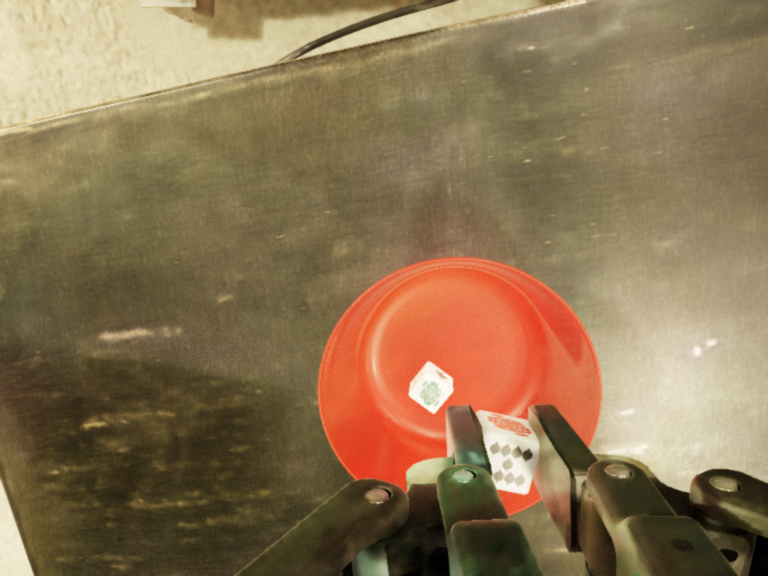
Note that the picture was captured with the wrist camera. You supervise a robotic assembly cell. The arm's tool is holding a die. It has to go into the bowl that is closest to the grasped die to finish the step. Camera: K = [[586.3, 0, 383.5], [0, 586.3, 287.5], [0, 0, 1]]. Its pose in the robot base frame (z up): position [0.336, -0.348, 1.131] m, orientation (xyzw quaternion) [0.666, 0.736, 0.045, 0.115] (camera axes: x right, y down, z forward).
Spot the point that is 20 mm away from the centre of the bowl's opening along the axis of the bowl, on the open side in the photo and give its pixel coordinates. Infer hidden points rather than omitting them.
(455,417)
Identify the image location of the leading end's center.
(496,438)
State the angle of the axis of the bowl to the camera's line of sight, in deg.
23°
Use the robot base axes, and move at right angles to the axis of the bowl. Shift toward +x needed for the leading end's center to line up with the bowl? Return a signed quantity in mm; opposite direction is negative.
19.0
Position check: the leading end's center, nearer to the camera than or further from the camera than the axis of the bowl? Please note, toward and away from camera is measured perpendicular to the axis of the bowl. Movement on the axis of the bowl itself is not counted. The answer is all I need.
nearer
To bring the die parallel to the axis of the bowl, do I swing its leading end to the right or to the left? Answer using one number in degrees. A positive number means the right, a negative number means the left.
6
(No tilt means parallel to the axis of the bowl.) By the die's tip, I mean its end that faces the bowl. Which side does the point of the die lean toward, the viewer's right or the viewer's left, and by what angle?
The viewer's left, 6°
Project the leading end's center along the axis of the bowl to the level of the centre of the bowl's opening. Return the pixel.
(482,356)
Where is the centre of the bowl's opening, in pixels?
(455,396)
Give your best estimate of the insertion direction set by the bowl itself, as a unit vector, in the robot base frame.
[0.00, 0.00, -1.00]
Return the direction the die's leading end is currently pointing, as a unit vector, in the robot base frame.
[0.04, -0.10, -0.99]
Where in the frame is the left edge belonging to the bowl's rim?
(319,404)
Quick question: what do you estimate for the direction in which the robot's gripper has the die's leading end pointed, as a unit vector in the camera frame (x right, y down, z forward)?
[0.01, -0.19, 0.98]
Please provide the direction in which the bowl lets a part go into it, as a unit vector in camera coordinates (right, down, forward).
[0.11, -0.22, 0.97]
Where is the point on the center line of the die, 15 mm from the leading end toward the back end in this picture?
(506,462)
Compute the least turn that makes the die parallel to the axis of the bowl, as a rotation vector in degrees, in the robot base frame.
[6, 3, 0]
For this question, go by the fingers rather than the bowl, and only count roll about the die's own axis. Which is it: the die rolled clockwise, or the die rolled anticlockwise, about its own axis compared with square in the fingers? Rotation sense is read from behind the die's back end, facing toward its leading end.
clockwise
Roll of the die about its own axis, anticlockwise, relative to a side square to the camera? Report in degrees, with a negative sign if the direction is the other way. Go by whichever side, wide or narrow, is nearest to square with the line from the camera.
-35
